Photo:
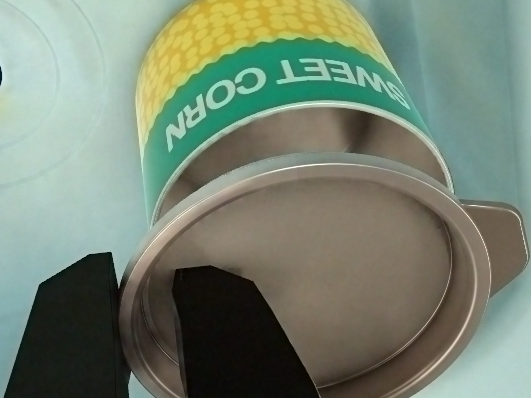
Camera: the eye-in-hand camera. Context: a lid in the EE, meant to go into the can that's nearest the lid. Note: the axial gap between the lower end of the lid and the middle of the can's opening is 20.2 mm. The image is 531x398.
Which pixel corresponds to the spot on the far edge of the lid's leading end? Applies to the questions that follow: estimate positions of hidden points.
[324, 380]

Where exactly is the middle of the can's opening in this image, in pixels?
[302, 234]

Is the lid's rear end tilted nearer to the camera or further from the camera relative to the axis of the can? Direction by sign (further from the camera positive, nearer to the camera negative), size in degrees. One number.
-1

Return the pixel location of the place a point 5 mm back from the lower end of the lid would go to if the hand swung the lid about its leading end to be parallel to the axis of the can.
[300, 301]

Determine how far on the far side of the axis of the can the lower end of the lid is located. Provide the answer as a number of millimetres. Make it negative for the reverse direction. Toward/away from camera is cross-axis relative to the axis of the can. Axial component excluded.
-7.8

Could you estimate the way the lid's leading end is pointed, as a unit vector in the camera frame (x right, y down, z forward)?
[-0.07, -0.63, 0.78]

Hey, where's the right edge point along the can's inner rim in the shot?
[448, 191]

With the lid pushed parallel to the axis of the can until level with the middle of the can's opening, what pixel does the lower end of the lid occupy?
[274, 210]

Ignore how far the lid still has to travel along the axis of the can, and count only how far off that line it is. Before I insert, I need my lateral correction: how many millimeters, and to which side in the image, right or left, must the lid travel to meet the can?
3.8 mm, right

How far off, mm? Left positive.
3.8 mm

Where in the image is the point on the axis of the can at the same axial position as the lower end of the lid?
[324, 306]

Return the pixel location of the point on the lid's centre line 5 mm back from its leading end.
[299, 301]

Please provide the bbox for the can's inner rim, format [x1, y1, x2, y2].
[156, 108, 448, 336]

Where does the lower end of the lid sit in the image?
[294, 281]
